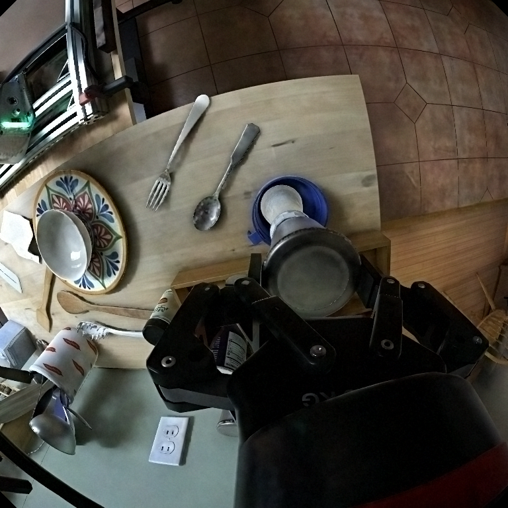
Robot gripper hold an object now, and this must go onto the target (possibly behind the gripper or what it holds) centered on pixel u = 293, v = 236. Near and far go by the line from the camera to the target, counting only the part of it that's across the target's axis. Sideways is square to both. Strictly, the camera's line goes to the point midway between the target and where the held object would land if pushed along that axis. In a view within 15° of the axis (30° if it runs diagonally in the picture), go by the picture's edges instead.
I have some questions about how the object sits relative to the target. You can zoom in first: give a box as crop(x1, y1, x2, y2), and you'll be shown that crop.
crop(240, 180, 360, 300)
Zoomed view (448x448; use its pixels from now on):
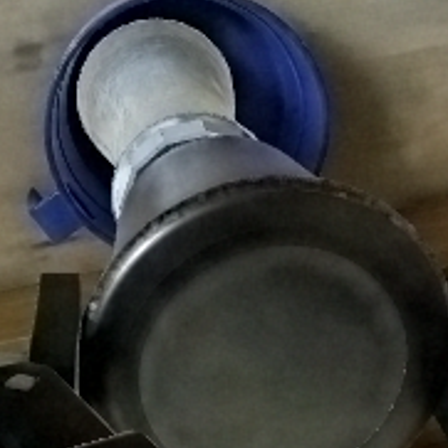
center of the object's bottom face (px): x=222, y=238
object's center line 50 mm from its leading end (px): x=261, y=337
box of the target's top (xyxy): [119, 131, 280, 283]
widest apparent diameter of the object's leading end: 211 px
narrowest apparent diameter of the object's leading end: 195 px
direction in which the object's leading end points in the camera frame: [0.03, -0.39, 0.92]
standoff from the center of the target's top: 39 mm
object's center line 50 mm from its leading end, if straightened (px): x=265, y=344
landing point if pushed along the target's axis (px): x=199, y=183
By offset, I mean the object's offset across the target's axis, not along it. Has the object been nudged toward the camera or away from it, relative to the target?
Toward it
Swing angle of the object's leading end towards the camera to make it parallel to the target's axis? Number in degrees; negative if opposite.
2
